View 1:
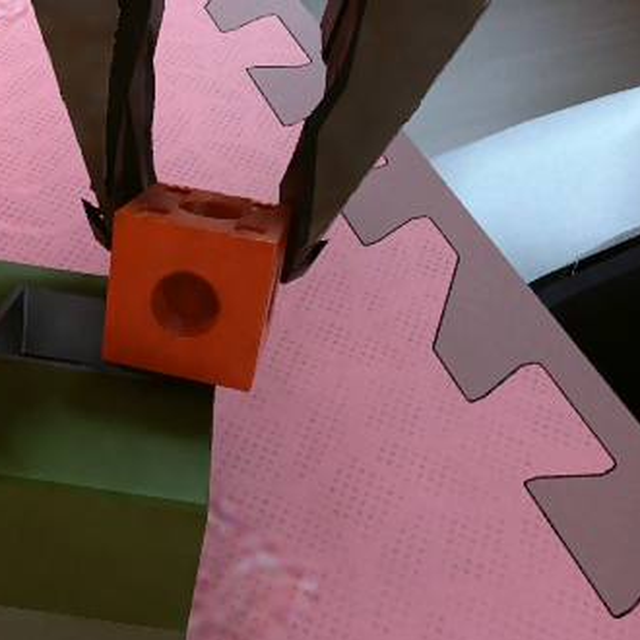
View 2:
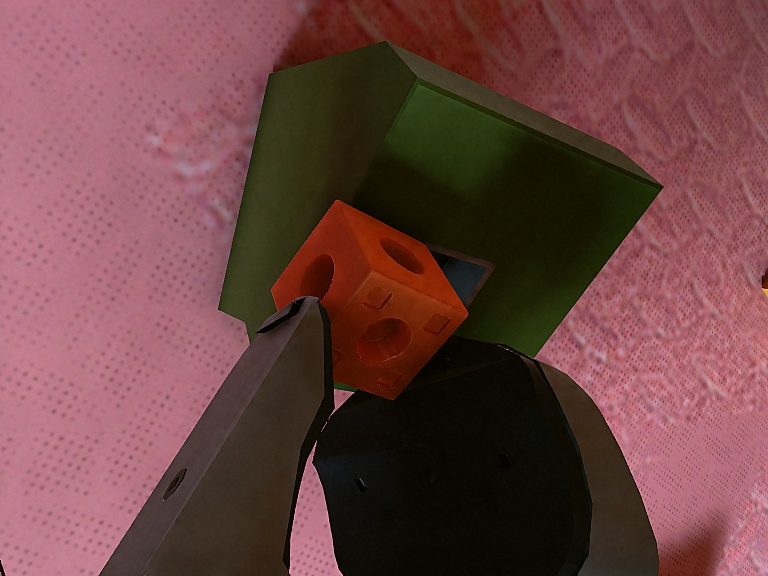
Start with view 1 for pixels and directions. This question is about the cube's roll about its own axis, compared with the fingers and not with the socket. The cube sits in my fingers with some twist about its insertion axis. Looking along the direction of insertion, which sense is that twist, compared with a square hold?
Clockwise

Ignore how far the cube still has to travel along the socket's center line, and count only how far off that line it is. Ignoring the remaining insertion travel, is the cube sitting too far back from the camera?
No.

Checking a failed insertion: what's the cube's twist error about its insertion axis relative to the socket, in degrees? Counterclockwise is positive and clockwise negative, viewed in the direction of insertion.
-9°

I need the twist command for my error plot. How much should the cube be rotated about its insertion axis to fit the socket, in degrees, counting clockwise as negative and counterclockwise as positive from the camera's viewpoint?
9°

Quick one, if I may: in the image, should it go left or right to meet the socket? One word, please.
left
